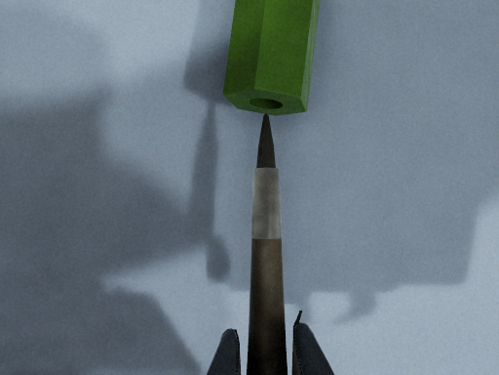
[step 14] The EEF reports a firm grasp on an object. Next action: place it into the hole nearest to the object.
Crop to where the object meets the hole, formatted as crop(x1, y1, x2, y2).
crop(190, 80, 340, 230)
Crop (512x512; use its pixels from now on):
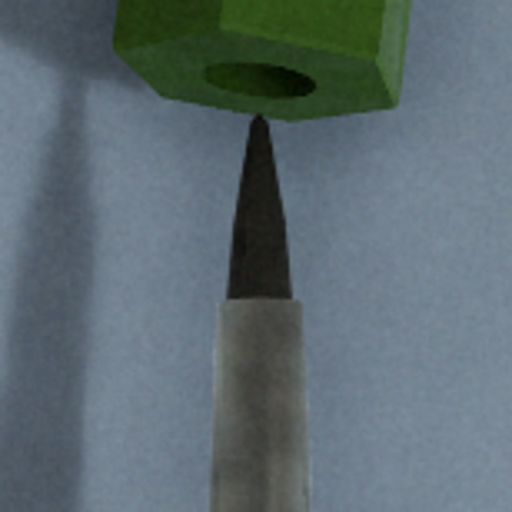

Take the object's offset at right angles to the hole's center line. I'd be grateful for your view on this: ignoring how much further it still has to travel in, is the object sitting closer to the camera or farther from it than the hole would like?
closer

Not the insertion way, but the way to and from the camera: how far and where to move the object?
4.3 mm farther from the camera

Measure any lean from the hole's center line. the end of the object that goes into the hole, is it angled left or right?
left

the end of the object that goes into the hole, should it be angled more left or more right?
right

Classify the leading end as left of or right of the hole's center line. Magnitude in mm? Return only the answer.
0.3 mm right

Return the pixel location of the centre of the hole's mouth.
[259, 80]

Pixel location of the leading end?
[258, 111]

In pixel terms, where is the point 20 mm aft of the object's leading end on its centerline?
[259, 340]

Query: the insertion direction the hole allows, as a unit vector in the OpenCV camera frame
[0.13, -0.99, 0.06]

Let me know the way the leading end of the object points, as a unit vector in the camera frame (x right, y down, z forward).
[0.00, -1.00, 0.08]

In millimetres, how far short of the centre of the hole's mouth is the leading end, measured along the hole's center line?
4.0 mm

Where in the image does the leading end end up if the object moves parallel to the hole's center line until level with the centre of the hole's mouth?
[264, 67]

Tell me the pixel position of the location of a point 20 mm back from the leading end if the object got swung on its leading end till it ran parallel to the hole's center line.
[229, 339]
